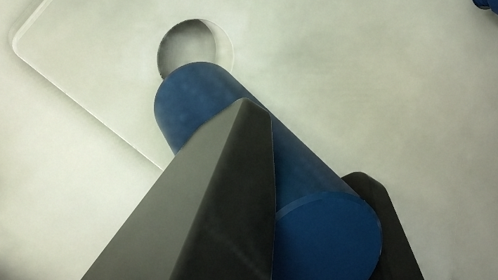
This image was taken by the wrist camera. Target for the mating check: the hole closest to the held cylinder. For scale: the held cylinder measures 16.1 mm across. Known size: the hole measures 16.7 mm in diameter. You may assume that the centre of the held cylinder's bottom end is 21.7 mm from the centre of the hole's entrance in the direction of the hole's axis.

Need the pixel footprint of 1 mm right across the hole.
4.5

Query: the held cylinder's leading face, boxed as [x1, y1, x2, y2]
[153, 61, 238, 144]

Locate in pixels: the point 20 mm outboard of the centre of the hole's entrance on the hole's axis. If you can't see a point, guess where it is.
(222, 72)

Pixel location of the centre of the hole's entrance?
(196, 58)

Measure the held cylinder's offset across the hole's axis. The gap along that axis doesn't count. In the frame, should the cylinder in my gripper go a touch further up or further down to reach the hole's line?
up

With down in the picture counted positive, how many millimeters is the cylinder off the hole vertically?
5.2 mm

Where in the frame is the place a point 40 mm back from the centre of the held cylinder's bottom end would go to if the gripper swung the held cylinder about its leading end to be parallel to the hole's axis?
(279, 172)

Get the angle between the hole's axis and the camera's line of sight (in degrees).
16.0°

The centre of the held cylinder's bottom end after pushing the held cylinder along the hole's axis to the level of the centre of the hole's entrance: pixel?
(172, 83)

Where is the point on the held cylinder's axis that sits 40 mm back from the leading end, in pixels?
(284, 216)

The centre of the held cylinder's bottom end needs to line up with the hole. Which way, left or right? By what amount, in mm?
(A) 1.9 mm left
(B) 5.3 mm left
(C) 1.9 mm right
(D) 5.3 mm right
D

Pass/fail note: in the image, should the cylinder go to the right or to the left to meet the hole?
To the right

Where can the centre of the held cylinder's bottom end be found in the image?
(196, 103)

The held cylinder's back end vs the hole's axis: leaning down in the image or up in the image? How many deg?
down, 8.4°

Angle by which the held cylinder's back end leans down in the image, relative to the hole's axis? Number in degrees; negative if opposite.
8.4

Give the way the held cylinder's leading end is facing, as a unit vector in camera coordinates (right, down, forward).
[-0.26, -0.37, 0.89]

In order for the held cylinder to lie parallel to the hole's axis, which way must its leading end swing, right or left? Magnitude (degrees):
right, 1.3°

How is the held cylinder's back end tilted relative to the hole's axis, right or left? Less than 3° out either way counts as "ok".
ok
